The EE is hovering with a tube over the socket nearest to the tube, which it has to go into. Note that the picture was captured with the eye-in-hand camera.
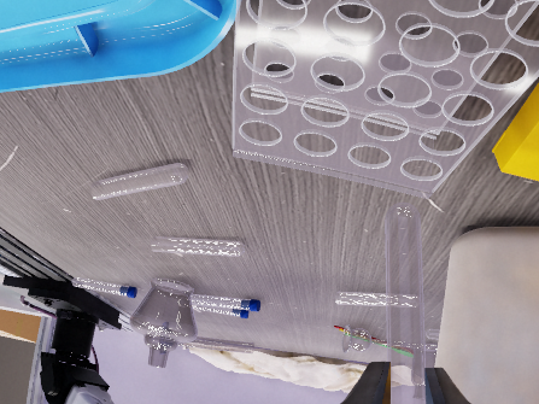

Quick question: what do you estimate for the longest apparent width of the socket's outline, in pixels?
40
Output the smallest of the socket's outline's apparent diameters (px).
20
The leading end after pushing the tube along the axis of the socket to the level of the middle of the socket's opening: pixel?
(406, 168)
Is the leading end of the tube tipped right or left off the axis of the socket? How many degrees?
7° left
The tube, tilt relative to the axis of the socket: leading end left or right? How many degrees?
7° left
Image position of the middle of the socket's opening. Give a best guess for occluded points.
(421, 170)
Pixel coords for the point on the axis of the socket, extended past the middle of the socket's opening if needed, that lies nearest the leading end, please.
(417, 206)
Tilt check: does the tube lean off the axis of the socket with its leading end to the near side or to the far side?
near side
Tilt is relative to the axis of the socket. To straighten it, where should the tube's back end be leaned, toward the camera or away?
It should be leaned toward the camera.
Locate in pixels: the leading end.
(402, 203)
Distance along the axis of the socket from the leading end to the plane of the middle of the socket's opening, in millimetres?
13.8 mm
